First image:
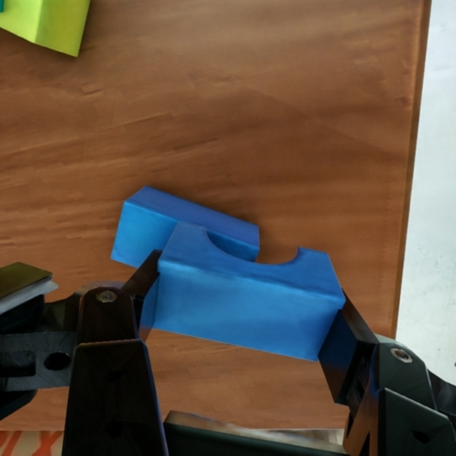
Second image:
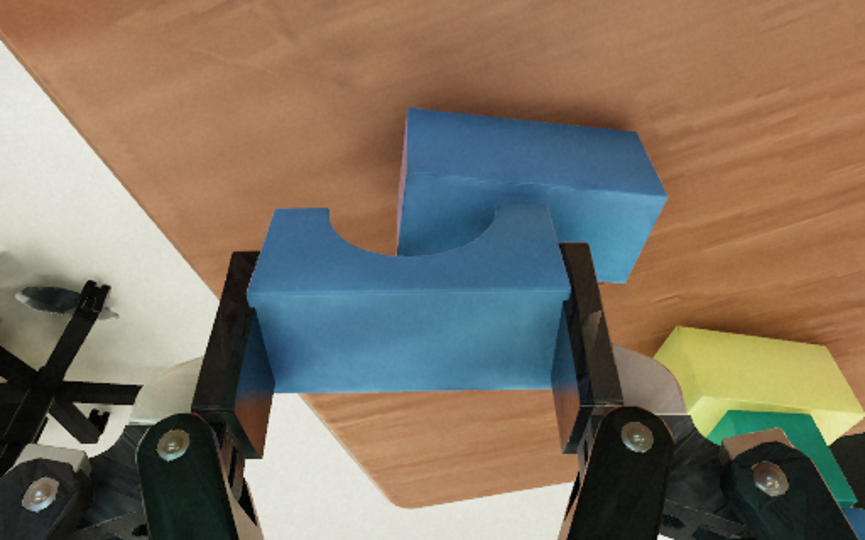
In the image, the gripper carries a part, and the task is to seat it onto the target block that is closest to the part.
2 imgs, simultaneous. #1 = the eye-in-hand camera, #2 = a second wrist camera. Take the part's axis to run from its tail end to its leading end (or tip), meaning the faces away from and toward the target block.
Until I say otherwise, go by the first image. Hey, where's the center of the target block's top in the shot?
(183, 254)
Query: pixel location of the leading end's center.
(245, 266)
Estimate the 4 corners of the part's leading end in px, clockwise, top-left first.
(178, 220), (328, 251), (306, 307), (170, 279)
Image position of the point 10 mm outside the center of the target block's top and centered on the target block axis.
(177, 265)
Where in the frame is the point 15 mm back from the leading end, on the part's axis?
(244, 288)
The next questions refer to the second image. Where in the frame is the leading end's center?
(413, 256)
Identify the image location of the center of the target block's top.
(526, 233)
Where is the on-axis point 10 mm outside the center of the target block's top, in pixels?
(531, 262)
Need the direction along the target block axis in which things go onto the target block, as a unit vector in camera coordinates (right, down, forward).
[-0.02, -0.69, 0.72]
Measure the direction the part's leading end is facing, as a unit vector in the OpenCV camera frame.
[-0.01, -0.63, 0.78]
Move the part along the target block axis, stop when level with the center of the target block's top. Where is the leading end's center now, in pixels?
(413, 245)
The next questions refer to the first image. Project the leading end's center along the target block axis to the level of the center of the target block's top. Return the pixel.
(245, 261)
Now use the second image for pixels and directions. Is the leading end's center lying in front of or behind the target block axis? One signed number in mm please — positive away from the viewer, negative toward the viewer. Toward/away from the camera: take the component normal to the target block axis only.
0
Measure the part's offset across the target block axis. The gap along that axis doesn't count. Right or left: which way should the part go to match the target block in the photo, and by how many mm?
Right, 27 mm
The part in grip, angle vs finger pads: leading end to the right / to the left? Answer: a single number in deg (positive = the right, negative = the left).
-0.2
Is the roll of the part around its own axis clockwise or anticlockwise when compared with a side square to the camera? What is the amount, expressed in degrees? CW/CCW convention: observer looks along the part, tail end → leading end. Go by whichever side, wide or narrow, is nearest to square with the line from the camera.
Anticlockwise, 2.8°
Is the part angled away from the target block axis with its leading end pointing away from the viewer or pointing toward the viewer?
Away
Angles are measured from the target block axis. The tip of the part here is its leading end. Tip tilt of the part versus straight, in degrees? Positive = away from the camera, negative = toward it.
+5.1°
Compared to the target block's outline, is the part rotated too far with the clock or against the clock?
against
